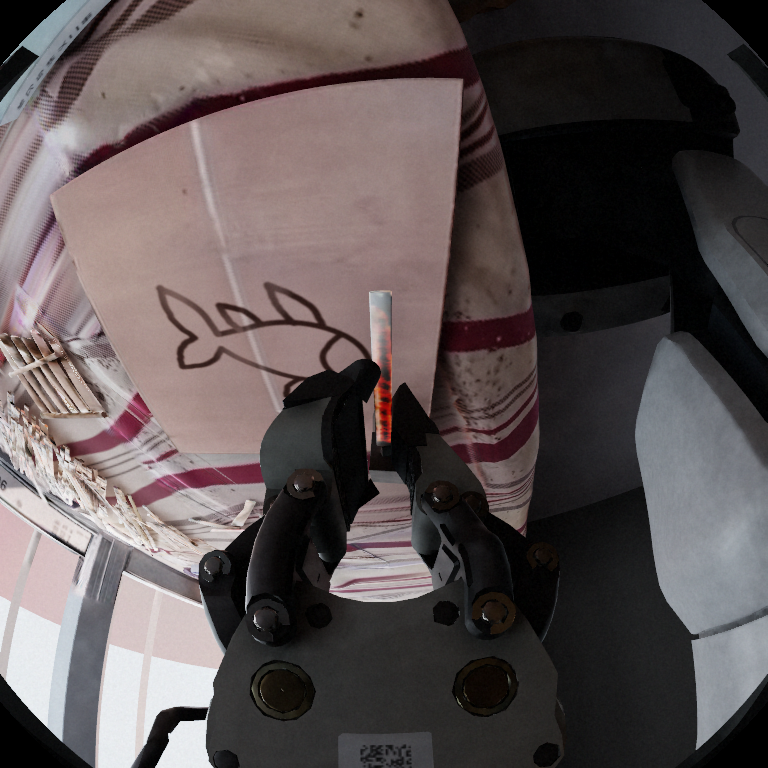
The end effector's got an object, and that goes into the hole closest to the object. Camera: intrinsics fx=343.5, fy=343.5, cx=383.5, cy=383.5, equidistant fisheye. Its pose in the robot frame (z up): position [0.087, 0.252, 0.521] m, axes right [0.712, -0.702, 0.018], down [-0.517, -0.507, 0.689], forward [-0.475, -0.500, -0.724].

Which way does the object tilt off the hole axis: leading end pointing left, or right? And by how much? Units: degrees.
Left, 1°
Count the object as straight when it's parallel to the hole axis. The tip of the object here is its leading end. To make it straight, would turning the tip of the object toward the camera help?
No
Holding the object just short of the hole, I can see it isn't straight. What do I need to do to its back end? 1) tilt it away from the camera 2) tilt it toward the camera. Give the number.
2
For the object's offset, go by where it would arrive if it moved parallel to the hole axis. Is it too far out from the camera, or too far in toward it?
Too far out from the camera, 2.4 mm.
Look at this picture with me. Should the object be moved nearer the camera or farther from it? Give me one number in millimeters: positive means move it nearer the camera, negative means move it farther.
+2.4 mm
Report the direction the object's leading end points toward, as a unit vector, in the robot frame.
[-0.69, -0.72, 0.02]
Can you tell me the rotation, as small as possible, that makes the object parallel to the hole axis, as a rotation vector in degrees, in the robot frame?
[14, -14, 1]
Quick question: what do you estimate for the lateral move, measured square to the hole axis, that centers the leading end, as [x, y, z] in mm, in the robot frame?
[2.1, -2.9, 2.2]
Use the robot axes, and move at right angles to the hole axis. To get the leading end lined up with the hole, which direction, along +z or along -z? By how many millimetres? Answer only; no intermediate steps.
+z, 2.2 mm
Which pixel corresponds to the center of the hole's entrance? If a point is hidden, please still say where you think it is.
(392, 451)
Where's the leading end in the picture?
(384, 445)
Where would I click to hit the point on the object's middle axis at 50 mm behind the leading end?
(381, 350)
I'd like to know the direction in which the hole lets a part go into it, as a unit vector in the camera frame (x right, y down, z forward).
[0.03, 0.46, 0.89]
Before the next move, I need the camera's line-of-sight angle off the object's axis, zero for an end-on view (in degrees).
37°
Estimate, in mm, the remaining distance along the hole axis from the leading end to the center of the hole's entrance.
1.5 mm
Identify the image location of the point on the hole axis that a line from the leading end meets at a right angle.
(392, 450)
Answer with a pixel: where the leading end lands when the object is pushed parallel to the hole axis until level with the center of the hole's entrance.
(384, 446)
